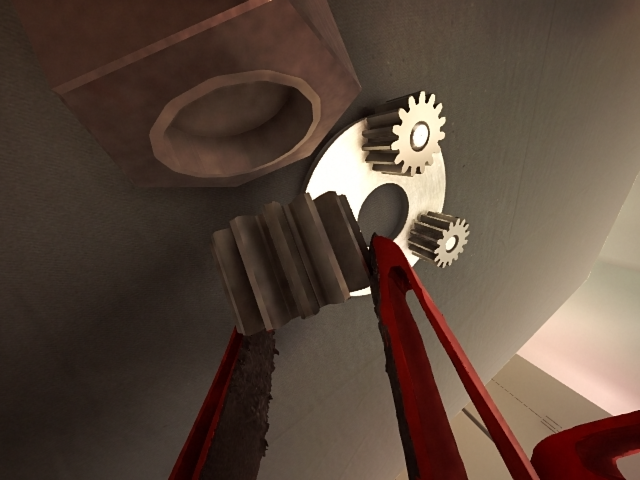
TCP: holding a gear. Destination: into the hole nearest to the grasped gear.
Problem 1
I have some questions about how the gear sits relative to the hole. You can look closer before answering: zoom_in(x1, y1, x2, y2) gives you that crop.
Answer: zoom_in(70, 0, 410, 340)
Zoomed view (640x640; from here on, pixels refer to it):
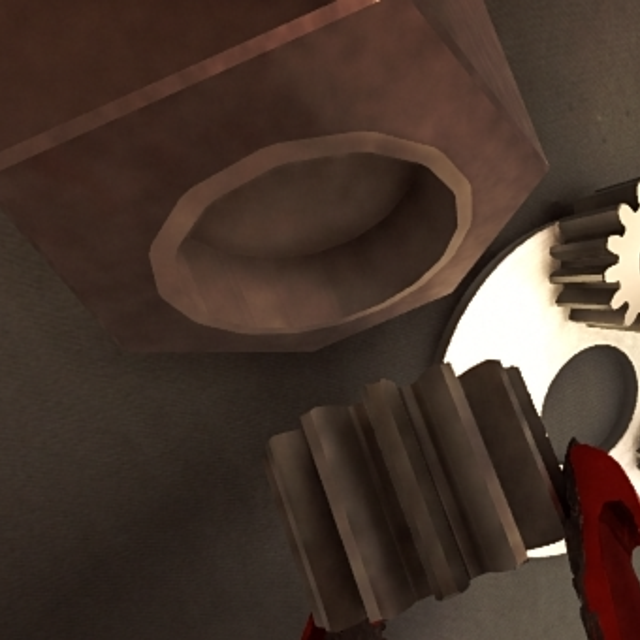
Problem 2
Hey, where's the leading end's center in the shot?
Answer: (399, 419)
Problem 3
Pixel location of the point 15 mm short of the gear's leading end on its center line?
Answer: (431, 504)
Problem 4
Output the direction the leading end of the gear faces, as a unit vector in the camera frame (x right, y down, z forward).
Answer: [-0.36, -0.93, 0.11]
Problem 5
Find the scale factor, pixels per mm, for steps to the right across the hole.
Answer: 6.2
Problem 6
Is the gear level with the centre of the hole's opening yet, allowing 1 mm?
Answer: no
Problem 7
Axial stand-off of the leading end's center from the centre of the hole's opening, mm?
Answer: 27.5 mm
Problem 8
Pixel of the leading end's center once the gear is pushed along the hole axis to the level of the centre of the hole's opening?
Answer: (334, 263)
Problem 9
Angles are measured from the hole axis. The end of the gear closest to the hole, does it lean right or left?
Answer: It leans right.
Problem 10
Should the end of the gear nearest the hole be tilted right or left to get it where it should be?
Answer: left
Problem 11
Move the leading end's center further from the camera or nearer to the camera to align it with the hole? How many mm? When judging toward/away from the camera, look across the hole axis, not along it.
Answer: further, 0.1 mm
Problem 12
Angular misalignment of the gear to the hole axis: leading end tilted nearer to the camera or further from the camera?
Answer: further
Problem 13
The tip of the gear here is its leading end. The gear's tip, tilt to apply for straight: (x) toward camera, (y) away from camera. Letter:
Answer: x
